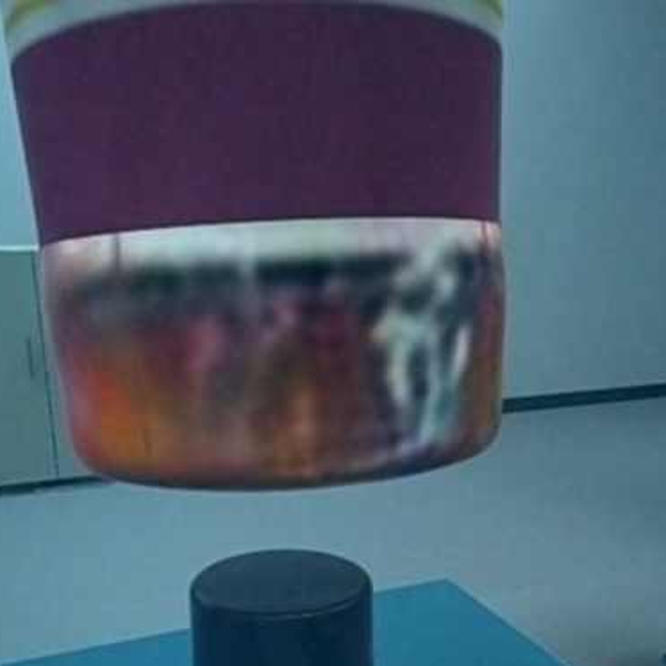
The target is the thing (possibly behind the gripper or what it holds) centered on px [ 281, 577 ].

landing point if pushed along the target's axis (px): (294, 585)
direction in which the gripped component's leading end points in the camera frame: [0.05, 0.96, 0.29]
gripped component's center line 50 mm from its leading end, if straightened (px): (286, 89)
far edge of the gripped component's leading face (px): (291, 433)
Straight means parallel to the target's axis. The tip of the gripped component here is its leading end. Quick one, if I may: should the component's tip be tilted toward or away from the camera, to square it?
Away
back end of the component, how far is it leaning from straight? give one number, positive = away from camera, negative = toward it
+5.2°
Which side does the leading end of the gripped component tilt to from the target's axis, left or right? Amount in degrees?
right, 3.2°
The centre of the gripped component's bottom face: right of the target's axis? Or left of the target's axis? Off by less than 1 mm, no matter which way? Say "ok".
right
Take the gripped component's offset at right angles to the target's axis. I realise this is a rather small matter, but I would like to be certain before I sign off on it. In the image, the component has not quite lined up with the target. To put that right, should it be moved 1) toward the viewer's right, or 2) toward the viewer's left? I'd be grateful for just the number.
2
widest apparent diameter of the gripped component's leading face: 394 px
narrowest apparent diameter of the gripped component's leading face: 66 px
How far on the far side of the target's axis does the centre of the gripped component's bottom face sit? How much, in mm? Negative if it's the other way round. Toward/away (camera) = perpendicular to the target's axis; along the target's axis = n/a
-3.6
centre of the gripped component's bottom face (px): (292, 459)
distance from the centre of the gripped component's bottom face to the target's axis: 4.1 mm
